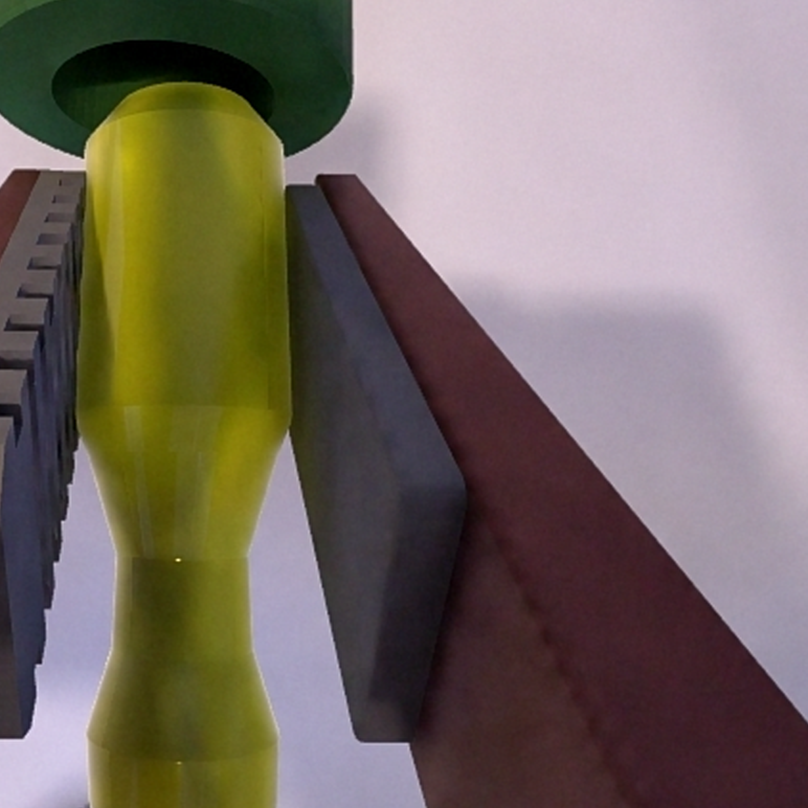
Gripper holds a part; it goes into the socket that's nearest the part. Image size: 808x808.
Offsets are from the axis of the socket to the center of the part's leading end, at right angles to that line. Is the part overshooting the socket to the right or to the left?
right
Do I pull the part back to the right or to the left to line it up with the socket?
left
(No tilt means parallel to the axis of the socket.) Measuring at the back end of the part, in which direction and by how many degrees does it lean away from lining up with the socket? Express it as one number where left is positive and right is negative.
-3.4°
